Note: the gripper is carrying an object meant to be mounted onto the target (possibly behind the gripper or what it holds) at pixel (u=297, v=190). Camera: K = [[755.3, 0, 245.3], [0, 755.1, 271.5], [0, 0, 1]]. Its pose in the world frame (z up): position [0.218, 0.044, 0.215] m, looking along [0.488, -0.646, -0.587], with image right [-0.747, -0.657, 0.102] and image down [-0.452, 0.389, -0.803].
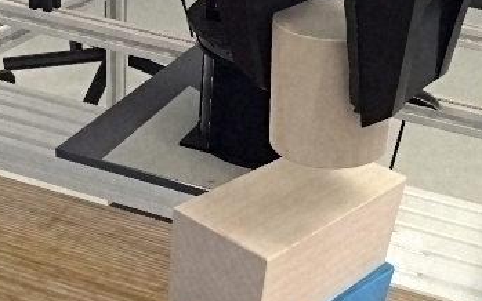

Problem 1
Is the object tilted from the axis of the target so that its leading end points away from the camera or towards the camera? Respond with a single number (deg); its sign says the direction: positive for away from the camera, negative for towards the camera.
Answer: 1.0
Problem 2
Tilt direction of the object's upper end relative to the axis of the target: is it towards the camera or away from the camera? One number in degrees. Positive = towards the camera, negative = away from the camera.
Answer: 1.0
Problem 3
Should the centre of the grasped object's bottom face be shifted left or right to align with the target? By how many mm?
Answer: left, 5 mm
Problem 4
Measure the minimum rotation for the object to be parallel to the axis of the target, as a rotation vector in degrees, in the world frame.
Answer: [4, -4, 0]
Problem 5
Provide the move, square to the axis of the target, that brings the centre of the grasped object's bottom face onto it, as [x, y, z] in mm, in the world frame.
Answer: [4.6, 2.7, 0.0]
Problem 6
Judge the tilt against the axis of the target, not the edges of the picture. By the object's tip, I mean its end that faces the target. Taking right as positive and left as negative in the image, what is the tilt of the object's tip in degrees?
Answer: 5.4°
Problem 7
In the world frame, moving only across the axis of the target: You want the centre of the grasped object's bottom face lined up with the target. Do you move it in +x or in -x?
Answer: +x
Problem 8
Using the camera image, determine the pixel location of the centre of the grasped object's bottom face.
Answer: (328, 141)
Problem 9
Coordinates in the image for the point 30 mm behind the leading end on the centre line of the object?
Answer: (337, 17)
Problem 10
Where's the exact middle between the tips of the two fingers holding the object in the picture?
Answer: (336, 80)
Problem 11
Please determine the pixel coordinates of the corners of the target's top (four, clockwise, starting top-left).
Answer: (172, 206), (321, 137), (408, 176), (266, 261)
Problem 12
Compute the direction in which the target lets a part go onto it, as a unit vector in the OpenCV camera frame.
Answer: [-0.10, 0.80, 0.59]
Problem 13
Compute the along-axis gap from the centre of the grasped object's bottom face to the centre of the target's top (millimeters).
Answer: 15 mm
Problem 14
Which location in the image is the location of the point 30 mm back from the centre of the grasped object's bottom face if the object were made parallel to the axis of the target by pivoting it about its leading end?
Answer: (350, 18)
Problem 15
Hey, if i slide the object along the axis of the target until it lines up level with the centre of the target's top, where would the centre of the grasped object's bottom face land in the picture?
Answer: (318, 194)
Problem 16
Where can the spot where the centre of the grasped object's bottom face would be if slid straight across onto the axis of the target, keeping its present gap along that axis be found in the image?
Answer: (306, 137)
